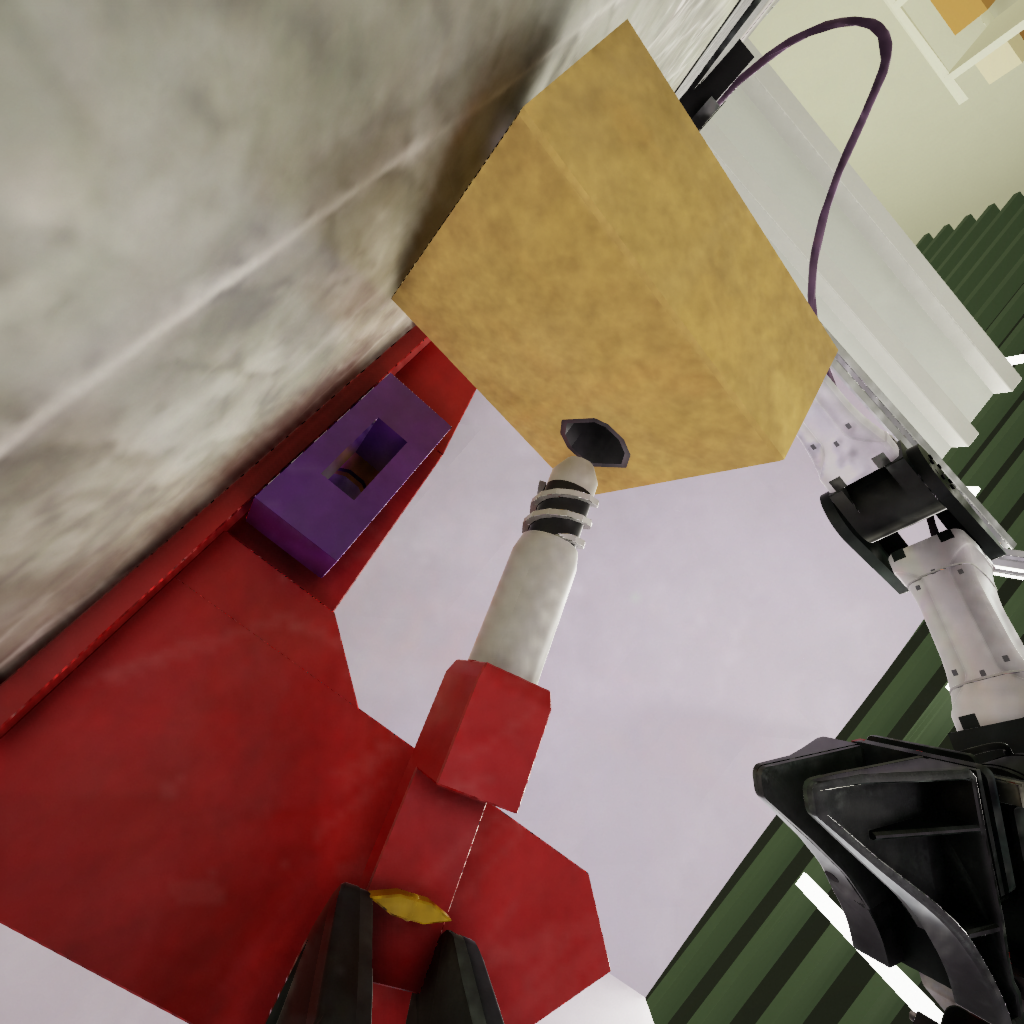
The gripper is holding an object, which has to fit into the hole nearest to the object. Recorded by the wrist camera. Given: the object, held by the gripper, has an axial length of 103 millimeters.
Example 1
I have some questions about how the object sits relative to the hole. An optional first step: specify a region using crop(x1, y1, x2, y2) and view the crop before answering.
crop(370, 400, 750, 780)
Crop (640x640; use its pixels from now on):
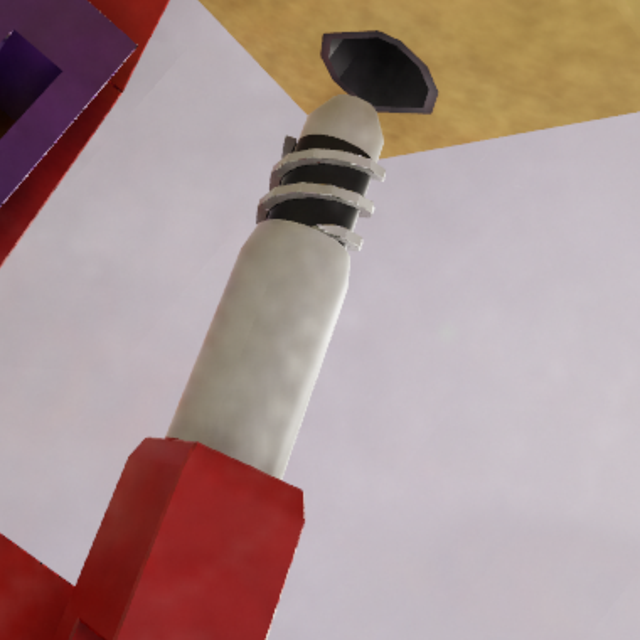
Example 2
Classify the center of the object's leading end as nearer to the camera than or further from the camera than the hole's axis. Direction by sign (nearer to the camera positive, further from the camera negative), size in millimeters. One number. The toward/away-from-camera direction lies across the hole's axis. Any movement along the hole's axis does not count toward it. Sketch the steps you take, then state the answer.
Leading end at [353, 107], hole at [377, 73]
Gap along the axis ≈ 6.5 mm
Pushed straight in, it lands at [376, 74]
Its miss has a component of 0.8 px further from the camera
Scale that way ≈ 4.03 px/mm
Offset = 0.8 / 4.03 = 0.2 mm
So: -0.2
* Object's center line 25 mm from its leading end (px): [293, 270]
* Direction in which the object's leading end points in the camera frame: [0.35, -0.86, 0.37]
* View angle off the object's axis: 61 degrees
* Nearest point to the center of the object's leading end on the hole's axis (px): [354, 106]
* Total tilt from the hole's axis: 13 degrees
